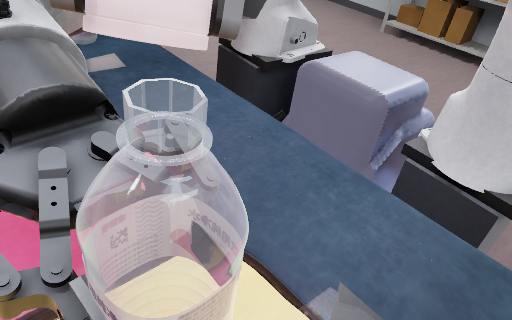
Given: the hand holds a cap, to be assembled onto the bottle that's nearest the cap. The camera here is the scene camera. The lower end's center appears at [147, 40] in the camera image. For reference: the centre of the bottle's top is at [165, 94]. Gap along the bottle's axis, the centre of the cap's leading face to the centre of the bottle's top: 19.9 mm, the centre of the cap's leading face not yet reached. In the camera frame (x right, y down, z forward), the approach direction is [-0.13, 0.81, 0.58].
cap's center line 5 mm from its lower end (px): [149, 20]
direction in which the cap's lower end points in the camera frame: [-0.17, 0.94, 0.29]
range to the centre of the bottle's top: 12.6 cm
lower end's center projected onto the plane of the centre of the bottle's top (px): [150, 105]
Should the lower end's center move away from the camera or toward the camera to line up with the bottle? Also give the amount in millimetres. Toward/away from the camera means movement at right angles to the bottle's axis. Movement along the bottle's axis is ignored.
7 mm away
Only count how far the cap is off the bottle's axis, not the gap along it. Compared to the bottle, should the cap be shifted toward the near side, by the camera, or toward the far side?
Toward the far side, 7 mm.
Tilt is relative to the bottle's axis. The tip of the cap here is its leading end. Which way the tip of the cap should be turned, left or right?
It should be turned to the right.
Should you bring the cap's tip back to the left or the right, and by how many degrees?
The right, 6.2°
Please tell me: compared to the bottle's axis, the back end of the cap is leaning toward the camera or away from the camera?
away
